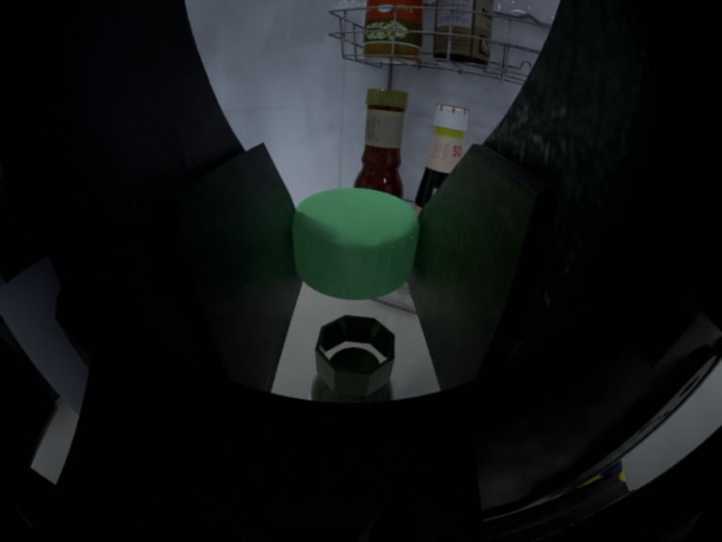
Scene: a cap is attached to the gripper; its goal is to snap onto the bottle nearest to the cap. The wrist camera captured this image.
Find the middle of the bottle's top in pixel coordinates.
[356, 341]
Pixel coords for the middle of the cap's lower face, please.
[353, 260]
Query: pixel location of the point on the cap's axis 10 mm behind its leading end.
[354, 233]
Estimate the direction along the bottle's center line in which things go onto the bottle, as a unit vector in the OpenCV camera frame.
[-0.06, 0.83, 0.55]
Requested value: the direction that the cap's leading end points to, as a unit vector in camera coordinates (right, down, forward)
[-0.06, 0.79, 0.61]
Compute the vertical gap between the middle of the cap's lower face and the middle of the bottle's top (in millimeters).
33 mm
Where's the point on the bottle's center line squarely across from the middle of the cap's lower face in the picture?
[361, 267]
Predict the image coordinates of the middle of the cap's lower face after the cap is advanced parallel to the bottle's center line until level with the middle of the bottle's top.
[349, 334]
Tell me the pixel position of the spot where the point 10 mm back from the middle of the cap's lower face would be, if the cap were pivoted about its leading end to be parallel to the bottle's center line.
[354, 232]
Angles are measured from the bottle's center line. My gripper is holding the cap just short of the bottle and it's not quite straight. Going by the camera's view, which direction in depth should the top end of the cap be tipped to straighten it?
Away from the camera
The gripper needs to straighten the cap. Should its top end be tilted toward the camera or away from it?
away
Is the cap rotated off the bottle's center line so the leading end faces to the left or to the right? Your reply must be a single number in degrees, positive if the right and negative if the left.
0
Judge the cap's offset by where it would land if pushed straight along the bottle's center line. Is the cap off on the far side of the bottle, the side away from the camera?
Yes
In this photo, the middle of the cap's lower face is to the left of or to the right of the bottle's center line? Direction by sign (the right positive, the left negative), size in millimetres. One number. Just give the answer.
-3
